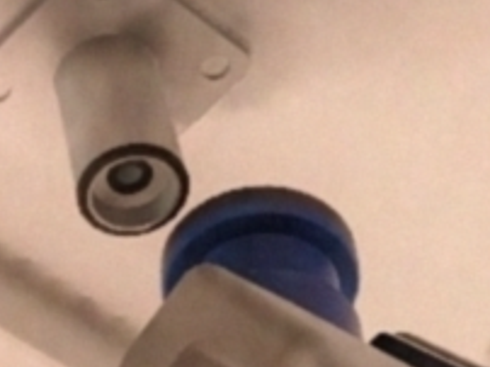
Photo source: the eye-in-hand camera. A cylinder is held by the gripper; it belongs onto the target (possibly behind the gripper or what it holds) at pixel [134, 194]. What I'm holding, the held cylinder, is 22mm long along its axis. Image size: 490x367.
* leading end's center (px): (258, 259)
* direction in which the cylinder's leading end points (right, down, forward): [-0.11, -0.53, 0.84]
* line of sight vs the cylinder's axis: 39.7 deg
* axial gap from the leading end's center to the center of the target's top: 2.8 mm
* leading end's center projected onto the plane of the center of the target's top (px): (251, 236)

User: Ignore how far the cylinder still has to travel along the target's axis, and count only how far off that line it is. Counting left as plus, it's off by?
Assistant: -7.5 mm

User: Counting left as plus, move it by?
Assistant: 7.5 mm

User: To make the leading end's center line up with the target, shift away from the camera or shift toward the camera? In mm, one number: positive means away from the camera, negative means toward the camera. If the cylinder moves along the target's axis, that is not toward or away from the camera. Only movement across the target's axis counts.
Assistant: -7.0

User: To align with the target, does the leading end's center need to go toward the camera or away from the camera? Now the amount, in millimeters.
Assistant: toward, 7.0 mm

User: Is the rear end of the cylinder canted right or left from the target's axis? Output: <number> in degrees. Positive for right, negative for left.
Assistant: -7.0

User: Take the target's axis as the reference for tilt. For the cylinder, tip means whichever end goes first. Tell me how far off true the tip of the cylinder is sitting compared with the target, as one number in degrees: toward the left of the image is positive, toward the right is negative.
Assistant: -7.0°
